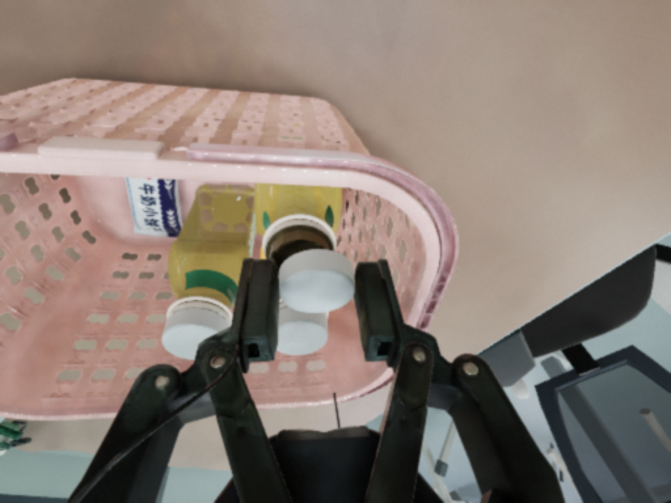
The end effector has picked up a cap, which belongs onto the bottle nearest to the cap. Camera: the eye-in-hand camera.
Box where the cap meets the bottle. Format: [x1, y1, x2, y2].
[220, 210, 400, 390]
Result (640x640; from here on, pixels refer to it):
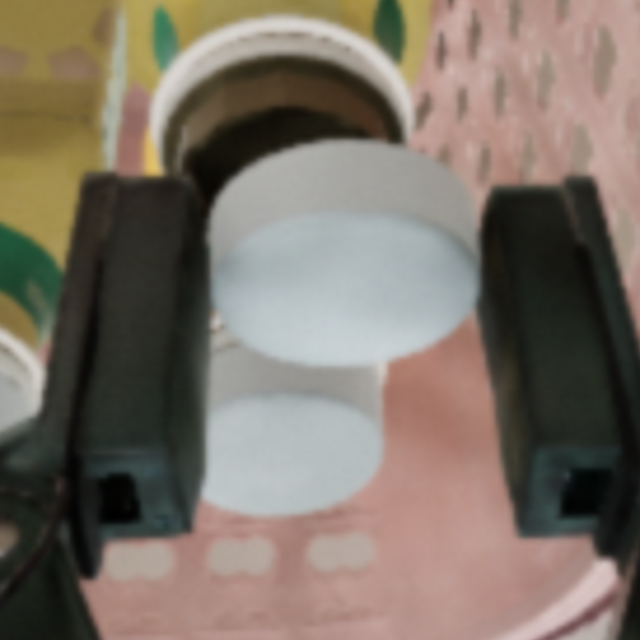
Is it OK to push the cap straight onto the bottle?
No. Swing the cap's tail end 9° to the near side, pivoting on its leading end. Move the cap 8.1 mm left. Then slide it straight on.
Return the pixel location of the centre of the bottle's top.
(286, 191)
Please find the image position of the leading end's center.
(343, 226)
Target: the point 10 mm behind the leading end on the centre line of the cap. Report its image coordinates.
(346, 282)
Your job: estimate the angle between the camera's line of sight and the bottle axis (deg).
42
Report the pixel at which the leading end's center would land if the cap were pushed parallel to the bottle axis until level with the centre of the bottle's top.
(340, 188)
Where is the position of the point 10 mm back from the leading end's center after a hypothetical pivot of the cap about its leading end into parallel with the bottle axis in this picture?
(348, 275)
